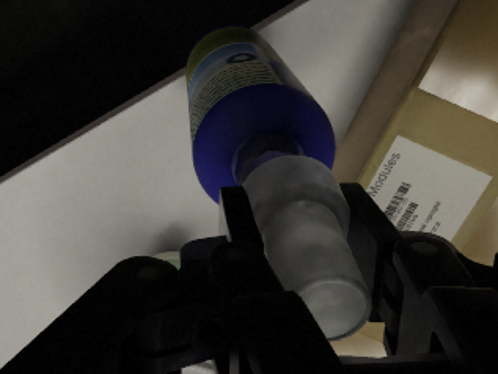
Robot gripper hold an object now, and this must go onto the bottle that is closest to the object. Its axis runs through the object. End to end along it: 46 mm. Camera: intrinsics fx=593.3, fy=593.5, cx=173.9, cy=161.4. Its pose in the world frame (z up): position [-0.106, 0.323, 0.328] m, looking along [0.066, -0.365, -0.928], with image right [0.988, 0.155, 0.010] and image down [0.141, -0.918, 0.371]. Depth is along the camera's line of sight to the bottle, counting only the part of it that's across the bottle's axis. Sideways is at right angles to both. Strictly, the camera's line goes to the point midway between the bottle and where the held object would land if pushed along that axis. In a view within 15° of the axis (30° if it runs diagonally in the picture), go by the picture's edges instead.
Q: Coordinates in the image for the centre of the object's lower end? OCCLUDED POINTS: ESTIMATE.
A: [288, 199]
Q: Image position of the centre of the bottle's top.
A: [274, 179]
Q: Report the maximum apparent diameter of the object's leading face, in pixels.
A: 103 px
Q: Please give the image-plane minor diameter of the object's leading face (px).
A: 85 px
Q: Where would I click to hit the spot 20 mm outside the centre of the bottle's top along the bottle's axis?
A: [286, 207]
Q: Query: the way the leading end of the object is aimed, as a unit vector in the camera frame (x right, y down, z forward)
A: [-0.02, -0.48, 0.88]
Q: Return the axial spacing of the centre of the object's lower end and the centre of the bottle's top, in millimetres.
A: 21.0 mm
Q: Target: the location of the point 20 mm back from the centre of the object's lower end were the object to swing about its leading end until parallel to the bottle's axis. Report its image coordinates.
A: [303, 233]
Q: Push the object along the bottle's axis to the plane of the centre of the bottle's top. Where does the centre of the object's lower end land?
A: [275, 170]
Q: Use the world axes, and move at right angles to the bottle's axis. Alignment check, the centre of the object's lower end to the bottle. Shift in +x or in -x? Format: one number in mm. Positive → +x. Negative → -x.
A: 0.3
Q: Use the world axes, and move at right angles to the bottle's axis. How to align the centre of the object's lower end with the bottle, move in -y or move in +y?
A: -y
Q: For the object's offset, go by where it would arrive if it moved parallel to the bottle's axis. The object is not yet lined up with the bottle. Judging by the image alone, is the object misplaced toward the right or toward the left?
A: Toward the right
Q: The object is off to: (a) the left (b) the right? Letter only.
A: b
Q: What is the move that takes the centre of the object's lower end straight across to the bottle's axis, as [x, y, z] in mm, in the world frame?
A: [0.3, -3.1, 0.0]
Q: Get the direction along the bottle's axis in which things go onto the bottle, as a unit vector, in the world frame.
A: [0.00, 0.00, -1.00]
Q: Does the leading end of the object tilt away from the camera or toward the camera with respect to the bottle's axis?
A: toward
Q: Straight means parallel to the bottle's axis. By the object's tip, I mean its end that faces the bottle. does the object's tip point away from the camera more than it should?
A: no
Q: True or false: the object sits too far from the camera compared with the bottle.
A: False
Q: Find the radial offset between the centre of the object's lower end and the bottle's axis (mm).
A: 3.1 mm
